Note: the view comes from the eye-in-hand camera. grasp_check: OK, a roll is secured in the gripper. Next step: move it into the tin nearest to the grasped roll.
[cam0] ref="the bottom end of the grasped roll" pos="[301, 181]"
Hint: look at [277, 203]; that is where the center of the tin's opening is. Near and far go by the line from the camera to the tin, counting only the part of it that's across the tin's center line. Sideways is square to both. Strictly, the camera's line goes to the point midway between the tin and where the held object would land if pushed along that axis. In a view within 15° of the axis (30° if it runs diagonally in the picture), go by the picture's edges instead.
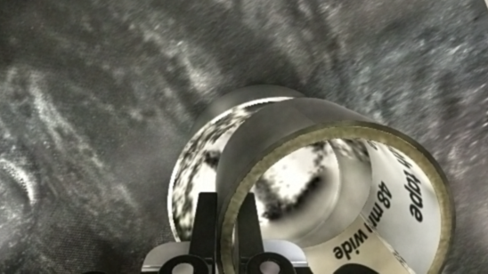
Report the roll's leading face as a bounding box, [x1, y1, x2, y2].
[216, 97, 381, 256]

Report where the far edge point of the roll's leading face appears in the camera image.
[330, 247]

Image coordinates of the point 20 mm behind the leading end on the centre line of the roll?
[313, 200]

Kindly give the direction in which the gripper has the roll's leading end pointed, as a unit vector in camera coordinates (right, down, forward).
[-0.10, -0.20, 0.98]

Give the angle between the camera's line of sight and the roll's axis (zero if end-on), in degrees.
29

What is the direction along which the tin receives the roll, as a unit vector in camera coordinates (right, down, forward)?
[-0.09, -0.21, 0.97]

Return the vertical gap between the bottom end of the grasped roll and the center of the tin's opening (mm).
7

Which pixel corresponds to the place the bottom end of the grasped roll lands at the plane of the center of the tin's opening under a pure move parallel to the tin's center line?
[297, 175]

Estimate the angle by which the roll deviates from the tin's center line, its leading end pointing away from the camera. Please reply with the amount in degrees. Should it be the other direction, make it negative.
0

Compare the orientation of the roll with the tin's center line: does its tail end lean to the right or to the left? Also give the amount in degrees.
1 degree right

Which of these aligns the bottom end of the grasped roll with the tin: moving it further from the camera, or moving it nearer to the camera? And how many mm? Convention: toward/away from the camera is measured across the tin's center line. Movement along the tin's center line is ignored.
10 mm further

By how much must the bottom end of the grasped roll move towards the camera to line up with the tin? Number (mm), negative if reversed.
-10
